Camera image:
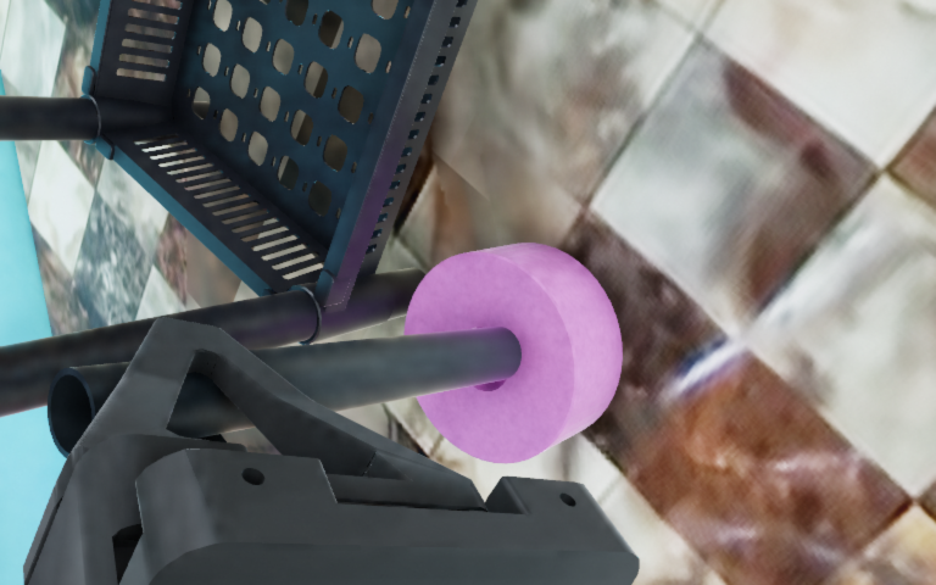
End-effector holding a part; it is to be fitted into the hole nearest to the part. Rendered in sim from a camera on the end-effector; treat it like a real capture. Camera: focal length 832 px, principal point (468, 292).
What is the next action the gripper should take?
Tilt the part's tail end 6 degrees down in the image and 4 degrees away from the camera, pivoting on its leading end. Move the part 10.6 mm away from the camera. Then push it straight in.
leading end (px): (498, 353)
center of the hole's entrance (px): (482, 359)
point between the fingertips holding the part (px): (171, 361)
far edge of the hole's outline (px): (459, 367)
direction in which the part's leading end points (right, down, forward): [0.60, -0.02, 0.80]
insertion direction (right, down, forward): [0.61, -0.15, 0.78]
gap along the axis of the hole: 4.0 mm
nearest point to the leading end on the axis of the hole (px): (475, 361)
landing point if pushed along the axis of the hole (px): (506, 350)
